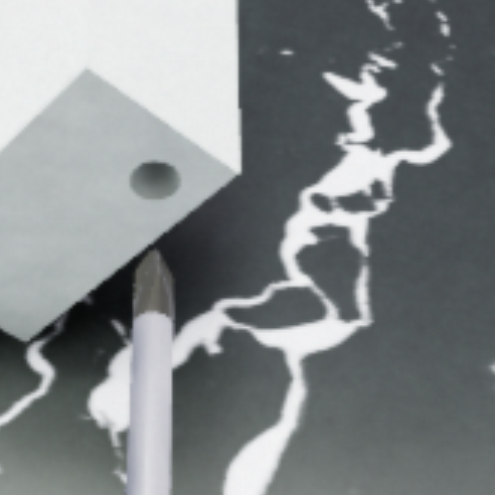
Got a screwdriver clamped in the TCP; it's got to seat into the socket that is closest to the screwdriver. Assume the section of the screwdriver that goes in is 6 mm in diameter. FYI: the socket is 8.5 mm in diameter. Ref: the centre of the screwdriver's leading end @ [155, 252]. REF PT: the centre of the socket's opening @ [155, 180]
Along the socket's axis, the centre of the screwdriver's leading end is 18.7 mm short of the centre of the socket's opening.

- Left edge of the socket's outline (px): [129, 180]
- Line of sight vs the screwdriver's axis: 43°
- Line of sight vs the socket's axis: 43°
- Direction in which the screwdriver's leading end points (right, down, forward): [0.08, -0.79, 0.61]
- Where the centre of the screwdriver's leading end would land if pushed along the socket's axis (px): [157, 168]

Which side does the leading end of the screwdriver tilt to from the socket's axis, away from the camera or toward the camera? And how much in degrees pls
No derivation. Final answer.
Away, 3°

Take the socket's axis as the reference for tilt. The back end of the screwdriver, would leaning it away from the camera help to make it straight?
Yes
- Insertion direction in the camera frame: [0.07, -0.82, 0.57]
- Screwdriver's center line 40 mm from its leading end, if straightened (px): [149, 461]
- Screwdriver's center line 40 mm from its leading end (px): [148, 453]

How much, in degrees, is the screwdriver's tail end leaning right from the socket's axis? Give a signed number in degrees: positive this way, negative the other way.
0
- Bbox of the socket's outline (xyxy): [129, 161, 180, 199]
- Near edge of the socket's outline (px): [155, 161]

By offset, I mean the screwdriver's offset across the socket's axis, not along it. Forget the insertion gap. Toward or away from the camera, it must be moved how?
Away from the camera

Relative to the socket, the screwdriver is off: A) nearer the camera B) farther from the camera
A
